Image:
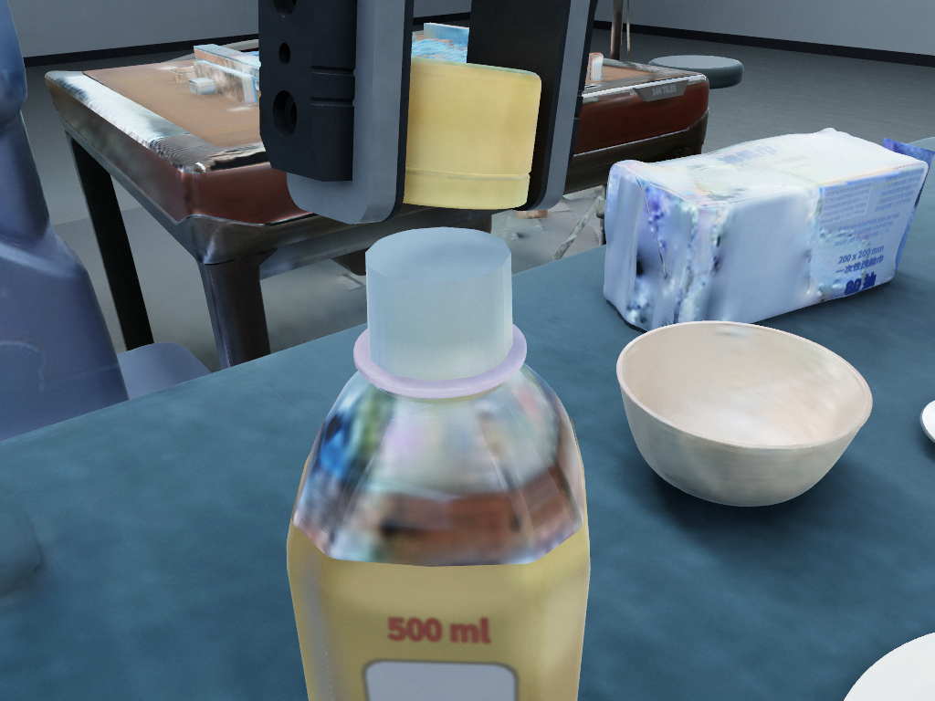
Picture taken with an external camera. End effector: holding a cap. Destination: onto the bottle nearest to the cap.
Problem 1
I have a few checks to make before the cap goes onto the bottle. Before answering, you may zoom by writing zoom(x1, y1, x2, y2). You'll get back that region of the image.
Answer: zoom(270, 20, 650, 400)
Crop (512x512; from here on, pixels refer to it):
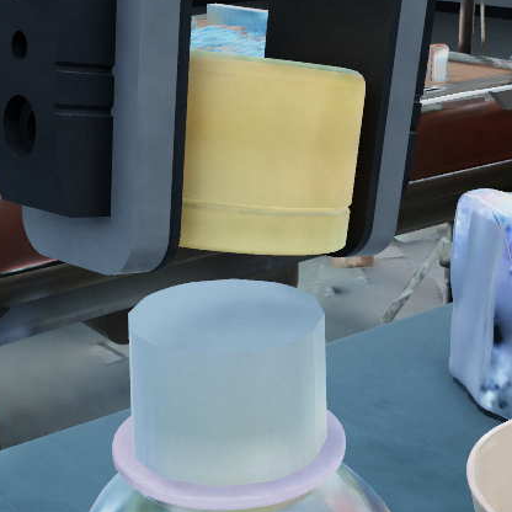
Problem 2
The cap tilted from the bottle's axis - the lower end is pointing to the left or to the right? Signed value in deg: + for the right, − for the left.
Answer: -7.6
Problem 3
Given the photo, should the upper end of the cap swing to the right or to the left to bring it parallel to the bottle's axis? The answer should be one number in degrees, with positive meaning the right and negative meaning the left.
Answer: -7.6
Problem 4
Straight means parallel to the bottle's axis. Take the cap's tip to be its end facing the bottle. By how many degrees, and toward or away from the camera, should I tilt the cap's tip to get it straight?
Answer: 9.6 degrees, away from the camera.
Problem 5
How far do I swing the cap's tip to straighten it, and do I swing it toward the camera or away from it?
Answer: 9.6°, away from the camera
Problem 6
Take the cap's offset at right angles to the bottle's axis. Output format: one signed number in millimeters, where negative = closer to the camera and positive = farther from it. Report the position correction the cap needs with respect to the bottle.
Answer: 4
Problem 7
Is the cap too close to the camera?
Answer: Yes.
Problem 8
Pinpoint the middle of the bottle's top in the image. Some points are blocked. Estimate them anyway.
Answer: (225, 313)
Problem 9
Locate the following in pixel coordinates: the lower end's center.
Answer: (220, 232)
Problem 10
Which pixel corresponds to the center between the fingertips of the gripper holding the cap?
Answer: (221, 201)
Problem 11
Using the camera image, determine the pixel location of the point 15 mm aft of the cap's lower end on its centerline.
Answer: (231, 109)
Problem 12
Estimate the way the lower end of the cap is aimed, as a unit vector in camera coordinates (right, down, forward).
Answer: [-0.10, 0.94, 0.33]
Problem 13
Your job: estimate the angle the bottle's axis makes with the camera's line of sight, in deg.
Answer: 68.1
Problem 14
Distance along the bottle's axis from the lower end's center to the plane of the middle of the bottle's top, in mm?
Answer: 12 mm
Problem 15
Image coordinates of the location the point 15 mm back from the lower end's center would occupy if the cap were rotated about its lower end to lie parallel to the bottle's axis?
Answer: (215, 111)
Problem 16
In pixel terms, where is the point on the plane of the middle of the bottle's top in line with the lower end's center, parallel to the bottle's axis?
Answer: (224, 323)
